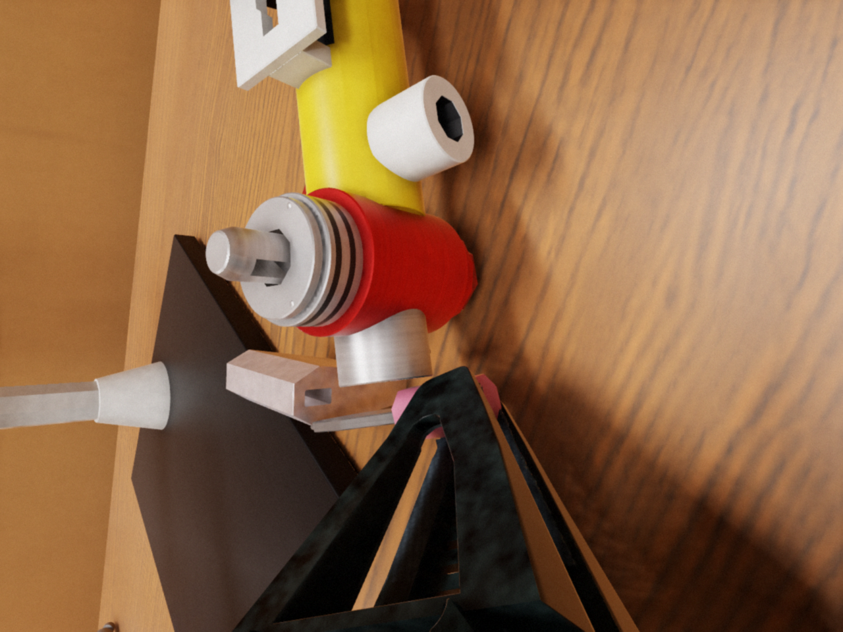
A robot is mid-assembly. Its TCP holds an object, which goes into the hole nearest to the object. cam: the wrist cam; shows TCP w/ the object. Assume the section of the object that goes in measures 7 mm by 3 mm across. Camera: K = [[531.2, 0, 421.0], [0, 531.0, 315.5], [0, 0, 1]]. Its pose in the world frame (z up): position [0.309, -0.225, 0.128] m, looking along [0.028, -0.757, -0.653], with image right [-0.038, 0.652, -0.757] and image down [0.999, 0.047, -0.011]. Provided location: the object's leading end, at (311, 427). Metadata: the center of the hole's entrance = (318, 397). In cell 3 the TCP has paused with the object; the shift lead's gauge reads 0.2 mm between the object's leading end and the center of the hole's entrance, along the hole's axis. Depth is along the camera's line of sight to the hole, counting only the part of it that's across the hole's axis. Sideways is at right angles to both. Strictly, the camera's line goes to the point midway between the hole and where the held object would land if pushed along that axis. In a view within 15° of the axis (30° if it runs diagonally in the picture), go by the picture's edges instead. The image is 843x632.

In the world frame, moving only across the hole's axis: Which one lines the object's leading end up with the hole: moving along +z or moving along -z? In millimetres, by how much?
1.9 mm -z

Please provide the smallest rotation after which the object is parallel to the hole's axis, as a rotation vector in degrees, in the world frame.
[9, 0, -15]

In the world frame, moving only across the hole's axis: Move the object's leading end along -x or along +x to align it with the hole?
-x

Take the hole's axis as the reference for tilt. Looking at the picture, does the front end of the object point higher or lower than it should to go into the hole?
lower

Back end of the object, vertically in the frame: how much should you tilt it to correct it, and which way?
18°, down

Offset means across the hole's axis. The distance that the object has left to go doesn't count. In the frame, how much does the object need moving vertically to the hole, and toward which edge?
8.6 mm, toward the top edge

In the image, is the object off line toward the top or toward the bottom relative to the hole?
Toward the bottom

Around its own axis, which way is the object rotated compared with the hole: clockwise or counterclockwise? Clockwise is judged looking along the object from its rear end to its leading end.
Counterclockwise

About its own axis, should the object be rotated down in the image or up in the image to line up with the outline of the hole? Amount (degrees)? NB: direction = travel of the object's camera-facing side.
8° up

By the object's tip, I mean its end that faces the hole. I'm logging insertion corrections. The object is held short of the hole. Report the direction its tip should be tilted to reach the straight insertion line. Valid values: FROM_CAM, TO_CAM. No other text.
FROM_CAM

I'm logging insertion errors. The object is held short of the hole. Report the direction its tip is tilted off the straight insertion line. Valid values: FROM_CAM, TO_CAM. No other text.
TO_CAM

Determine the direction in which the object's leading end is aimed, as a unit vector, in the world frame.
[0.26, -0.95, 0.15]

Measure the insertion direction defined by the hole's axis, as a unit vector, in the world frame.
[0.00, -1.00, 0.00]

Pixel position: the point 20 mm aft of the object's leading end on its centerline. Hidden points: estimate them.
(358, 420)

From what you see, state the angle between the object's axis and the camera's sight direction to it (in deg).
37

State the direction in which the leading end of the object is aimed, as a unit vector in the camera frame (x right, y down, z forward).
[-0.75, 0.22, 0.63]

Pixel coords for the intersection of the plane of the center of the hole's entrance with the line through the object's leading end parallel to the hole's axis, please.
(311, 427)
